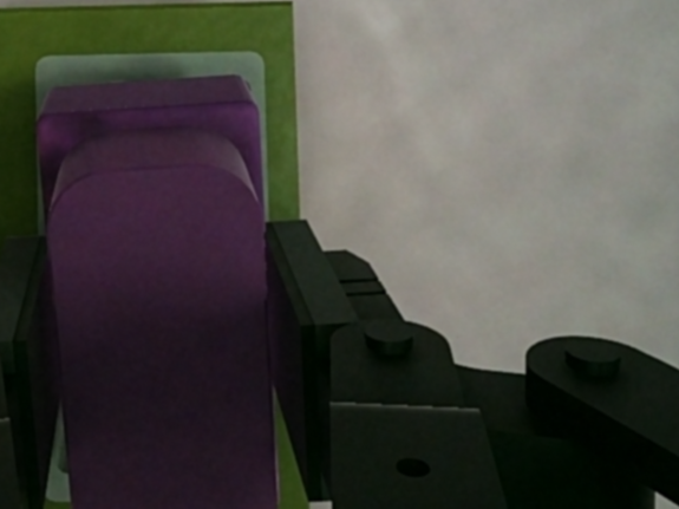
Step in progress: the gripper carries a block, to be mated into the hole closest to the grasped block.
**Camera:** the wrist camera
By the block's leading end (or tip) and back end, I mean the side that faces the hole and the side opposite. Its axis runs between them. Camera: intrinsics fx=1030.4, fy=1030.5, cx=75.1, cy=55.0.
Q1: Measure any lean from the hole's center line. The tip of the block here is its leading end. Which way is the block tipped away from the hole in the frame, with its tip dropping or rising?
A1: rising
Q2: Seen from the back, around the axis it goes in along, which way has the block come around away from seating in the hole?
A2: Counterclockwise
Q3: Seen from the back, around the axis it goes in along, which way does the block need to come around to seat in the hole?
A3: Clockwise
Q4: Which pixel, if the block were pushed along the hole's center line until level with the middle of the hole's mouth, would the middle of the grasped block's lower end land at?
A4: [156, 261]
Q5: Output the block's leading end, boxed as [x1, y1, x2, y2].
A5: [45, 73, 265, 453]
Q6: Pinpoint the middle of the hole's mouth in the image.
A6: [154, 274]
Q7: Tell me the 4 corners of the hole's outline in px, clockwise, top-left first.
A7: [49, 82], [250, 77], [262, 473], [56, 473]
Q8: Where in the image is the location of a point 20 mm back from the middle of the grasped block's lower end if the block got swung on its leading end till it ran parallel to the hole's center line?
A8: [162, 291]
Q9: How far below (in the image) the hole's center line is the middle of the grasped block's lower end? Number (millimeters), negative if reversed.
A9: -2.2
